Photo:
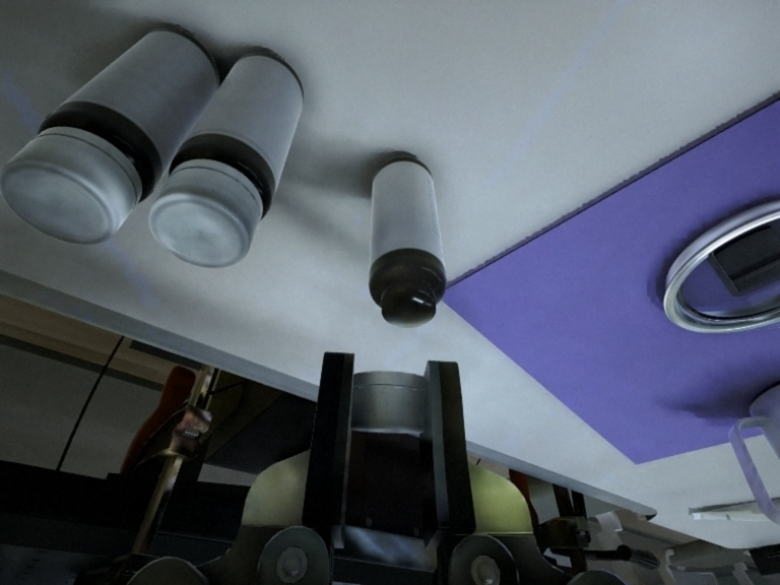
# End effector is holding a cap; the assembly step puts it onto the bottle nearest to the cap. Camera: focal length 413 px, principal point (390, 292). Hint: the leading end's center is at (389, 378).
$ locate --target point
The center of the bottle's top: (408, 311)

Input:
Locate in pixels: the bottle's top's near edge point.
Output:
(408, 292)
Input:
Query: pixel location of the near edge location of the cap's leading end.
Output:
(387, 370)
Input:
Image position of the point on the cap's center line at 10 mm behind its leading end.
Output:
(387, 417)
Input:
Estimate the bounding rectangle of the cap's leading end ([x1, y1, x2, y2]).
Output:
[350, 370, 429, 385]
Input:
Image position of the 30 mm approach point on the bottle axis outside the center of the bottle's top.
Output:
(413, 406)
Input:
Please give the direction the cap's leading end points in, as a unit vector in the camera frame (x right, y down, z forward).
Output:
[0.04, -0.93, 0.37]
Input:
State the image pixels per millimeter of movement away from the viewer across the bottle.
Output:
2.2
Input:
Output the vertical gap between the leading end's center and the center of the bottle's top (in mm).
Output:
19.4 mm
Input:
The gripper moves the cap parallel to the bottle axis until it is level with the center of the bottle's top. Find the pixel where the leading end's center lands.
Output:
(389, 321)
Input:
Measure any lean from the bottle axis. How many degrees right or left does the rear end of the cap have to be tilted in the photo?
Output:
3° right.
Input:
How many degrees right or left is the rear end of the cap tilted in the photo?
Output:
3° left.
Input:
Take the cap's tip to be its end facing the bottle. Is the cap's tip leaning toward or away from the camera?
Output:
It's leaning toward the camera.
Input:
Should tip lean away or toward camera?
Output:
away
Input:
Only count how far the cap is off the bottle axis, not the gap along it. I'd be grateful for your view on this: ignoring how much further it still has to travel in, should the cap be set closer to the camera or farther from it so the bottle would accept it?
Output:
closer
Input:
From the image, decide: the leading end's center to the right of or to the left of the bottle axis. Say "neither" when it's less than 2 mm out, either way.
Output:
left
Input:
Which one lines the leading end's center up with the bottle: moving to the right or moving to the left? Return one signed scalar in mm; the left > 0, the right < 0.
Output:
-5.9
